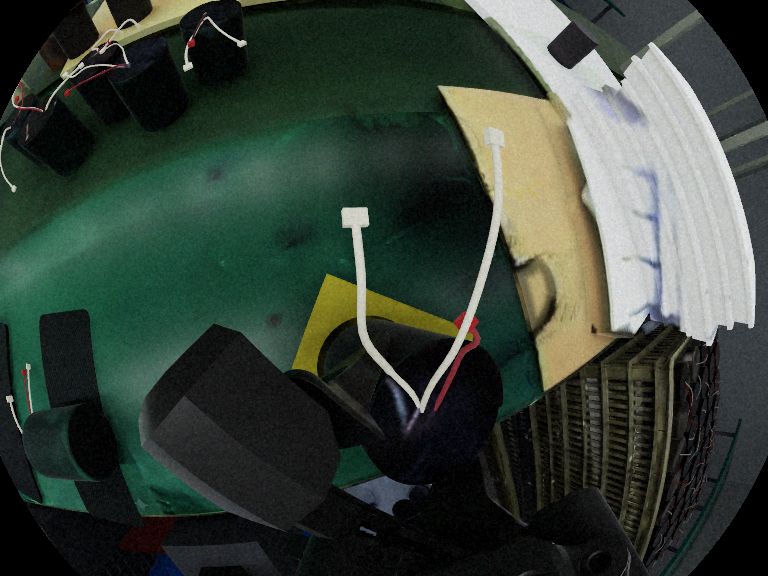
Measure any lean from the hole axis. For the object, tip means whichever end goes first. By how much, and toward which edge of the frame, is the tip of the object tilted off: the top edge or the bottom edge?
5° toward the top edge
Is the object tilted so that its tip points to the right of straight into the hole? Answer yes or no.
no
